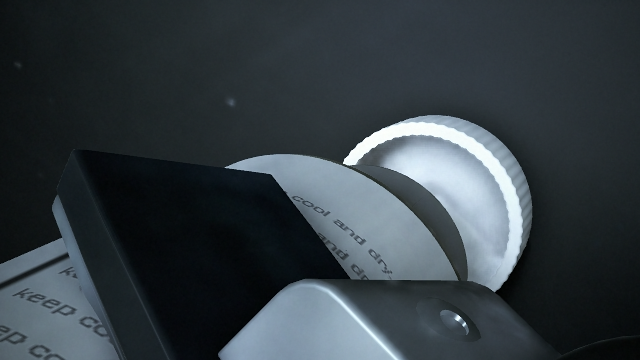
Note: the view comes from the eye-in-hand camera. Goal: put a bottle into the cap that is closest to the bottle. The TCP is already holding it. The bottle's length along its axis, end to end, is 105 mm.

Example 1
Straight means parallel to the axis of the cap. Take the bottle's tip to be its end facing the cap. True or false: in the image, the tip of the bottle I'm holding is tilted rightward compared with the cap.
True
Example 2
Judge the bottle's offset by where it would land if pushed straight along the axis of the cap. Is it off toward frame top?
No
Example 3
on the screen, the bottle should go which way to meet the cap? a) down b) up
b
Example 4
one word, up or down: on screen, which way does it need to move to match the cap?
up
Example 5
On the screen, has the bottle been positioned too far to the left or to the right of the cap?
It has been positioned too far to the left.
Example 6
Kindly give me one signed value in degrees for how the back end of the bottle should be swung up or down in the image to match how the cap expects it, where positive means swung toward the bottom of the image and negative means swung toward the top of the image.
-4°
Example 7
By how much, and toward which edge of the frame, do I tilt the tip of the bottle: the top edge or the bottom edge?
4° toward the bottom edge
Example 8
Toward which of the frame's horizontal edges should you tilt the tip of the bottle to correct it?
Toward the bottom edge
